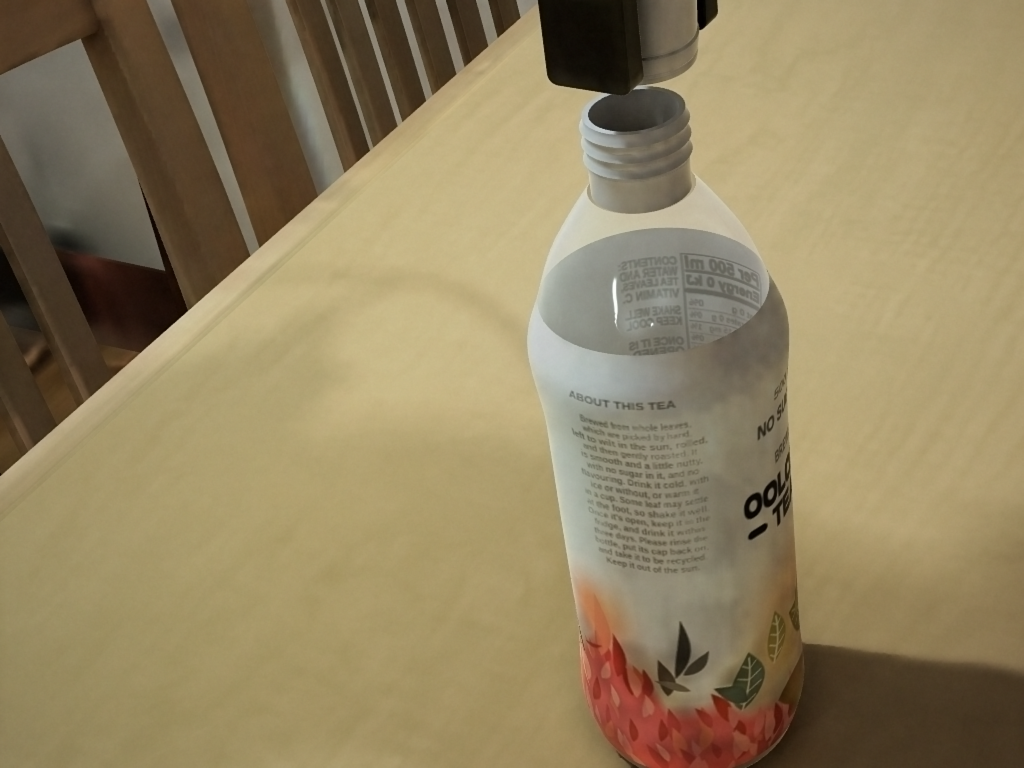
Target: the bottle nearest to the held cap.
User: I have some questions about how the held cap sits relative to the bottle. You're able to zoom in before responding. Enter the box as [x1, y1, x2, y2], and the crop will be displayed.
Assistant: [580, 0, 770, 190]
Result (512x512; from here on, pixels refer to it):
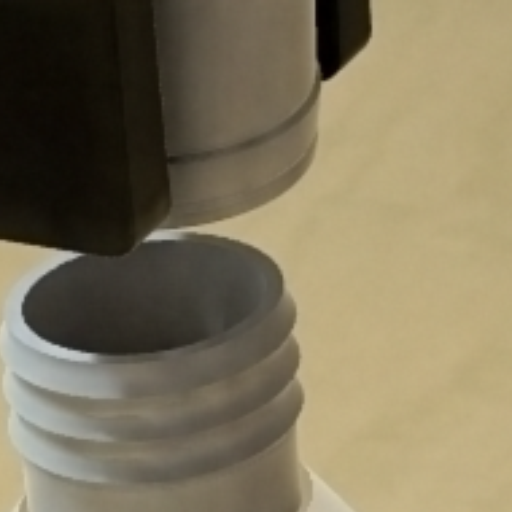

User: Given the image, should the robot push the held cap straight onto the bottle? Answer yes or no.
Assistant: No. Tilt the held cap's top 7 deg to the left and 4 deg further from the camera, pivoting on its lower end. Then push it straight on.
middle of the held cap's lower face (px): (127, 138)
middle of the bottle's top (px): (143, 296)
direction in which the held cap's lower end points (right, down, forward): [0.01, 0.77, 0.64]
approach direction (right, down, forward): [0.14, 0.80, 0.58]
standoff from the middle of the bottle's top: 15.2 mm
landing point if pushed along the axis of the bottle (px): (144, 296)
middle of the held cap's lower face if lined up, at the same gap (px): (126, 138)
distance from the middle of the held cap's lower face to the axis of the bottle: 0.1 mm
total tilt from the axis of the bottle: 8 deg
